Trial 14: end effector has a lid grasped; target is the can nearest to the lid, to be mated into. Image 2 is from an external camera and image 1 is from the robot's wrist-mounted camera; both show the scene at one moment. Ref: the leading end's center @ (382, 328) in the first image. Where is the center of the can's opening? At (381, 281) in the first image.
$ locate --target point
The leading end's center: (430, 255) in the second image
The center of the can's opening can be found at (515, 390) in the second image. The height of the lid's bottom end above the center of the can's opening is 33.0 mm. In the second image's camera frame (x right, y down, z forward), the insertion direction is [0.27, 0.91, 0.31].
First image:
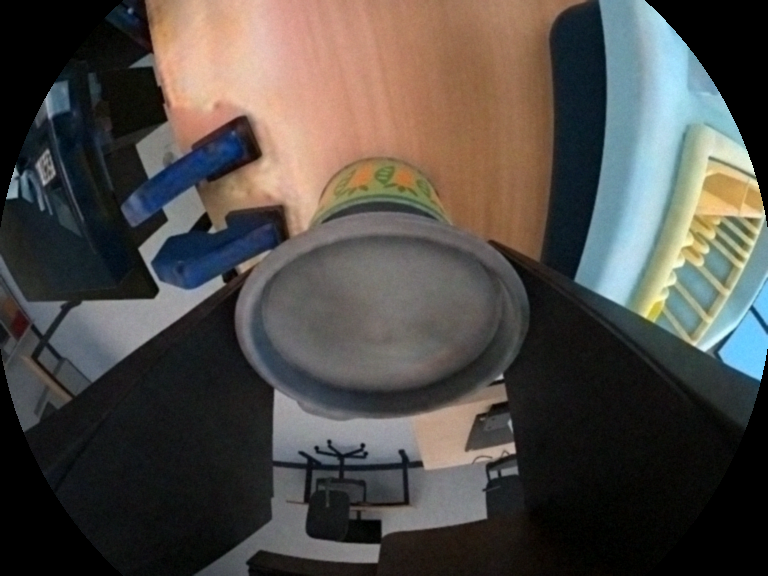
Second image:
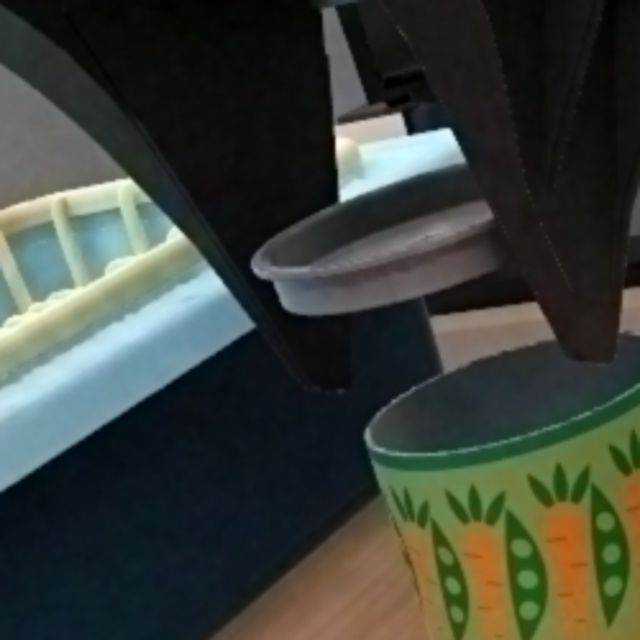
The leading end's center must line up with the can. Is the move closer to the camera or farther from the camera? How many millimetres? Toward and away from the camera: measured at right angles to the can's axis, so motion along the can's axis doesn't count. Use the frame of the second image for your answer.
Farther, 8.7 mm

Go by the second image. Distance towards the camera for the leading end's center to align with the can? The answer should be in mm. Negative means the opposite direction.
-8.7

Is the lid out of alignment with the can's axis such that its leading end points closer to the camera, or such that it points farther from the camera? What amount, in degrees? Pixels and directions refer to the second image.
0 degrees
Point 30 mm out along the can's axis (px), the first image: (382, 347)
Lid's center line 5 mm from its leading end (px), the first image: (383, 344)
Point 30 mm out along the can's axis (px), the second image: (472, 249)
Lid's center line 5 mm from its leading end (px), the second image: (422, 231)
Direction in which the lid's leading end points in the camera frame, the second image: [0.29, 0.90, 0.32]
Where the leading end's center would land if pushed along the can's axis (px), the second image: (479, 414)
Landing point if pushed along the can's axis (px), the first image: (380, 253)

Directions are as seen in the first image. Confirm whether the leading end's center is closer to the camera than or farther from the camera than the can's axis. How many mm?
Closer, 11.9 mm

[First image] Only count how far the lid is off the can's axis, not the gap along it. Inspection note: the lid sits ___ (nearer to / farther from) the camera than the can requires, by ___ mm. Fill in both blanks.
Nearer to, 11.9 mm

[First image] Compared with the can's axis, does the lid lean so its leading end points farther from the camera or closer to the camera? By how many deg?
Farther, 1 degree

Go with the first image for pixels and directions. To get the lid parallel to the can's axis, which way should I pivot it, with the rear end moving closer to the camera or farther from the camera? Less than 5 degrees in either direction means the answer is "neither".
neither
